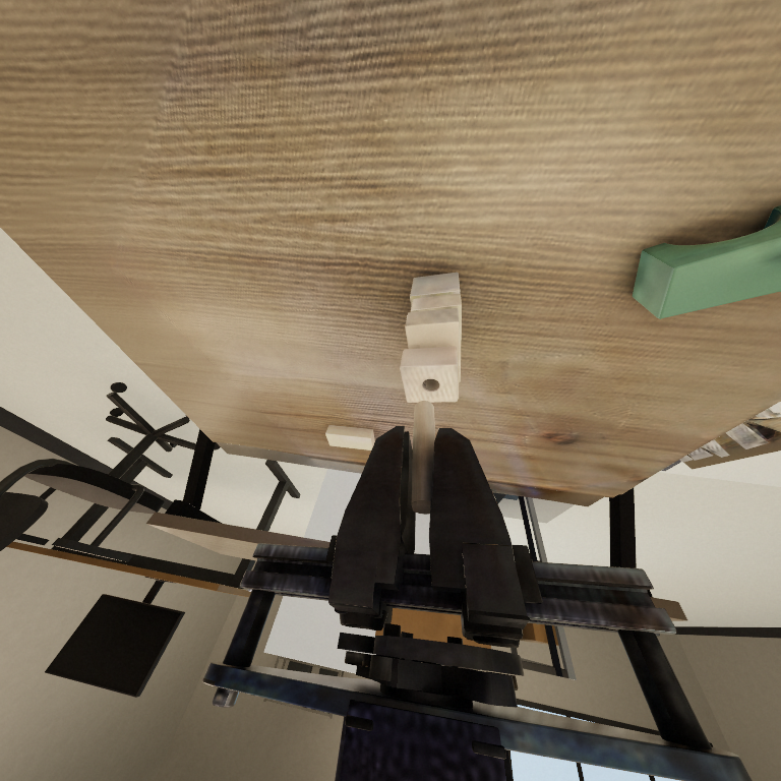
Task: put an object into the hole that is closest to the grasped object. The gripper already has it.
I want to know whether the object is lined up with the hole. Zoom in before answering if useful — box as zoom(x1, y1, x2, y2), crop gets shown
zoom(270, 310, 460, 500)
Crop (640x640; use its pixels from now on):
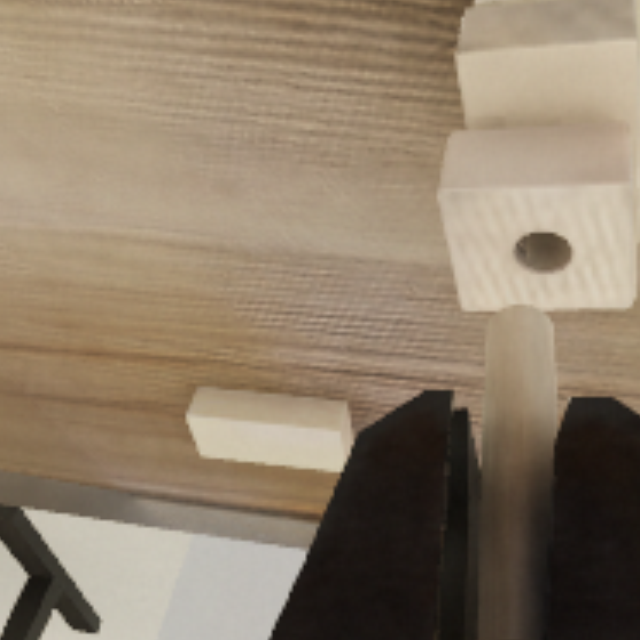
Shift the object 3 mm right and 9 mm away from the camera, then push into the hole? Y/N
No. Tilt the object's back end 2.7 degrees left and 7.1 degrees away from the camera, pivoting on its leading end. Then make that move, and slide it straight in.
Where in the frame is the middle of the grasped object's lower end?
[520, 327]
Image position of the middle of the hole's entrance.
[542, 254]
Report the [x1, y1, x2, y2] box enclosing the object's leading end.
[487, 303, 553, 351]
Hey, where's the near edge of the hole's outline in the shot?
[544, 233]
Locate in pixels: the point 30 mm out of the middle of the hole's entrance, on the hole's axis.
[535, 402]
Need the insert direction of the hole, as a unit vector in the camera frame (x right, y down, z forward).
[0.15, -0.72, 0.68]
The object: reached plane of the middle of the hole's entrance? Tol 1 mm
No
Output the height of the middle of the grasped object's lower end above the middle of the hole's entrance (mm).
24 mm
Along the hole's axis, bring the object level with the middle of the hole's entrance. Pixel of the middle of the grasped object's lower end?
[528, 215]
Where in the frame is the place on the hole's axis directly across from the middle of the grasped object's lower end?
[537, 366]
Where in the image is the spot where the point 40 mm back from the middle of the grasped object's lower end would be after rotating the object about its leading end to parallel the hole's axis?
[499, 610]
